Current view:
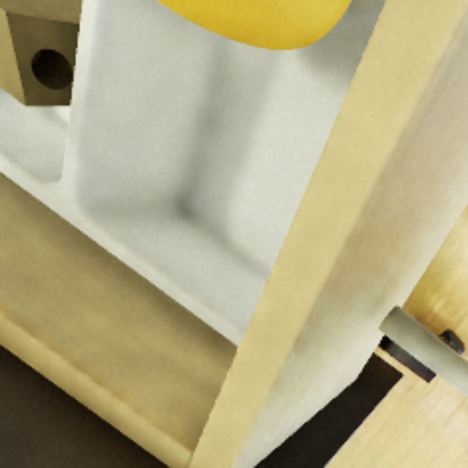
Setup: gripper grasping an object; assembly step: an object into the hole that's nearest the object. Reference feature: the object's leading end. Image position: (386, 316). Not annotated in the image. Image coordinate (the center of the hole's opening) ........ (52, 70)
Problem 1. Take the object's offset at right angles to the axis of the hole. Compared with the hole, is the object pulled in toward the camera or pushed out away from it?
Pushed out
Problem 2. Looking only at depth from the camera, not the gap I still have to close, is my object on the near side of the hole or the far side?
It's on the far side.
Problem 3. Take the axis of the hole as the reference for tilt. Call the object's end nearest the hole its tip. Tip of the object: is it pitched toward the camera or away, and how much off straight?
Toward, 4°
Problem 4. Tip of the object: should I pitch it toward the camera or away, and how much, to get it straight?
Away, 4°
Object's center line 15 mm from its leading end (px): (420, 342)
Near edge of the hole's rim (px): (33, 55)
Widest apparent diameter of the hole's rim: 46 px
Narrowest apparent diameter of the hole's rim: 36 px
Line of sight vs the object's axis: 85°
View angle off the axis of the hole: 39°
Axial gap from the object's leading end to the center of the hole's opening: 138 mm
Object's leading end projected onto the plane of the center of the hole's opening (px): (65, 63)
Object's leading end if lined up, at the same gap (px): (378, 326)
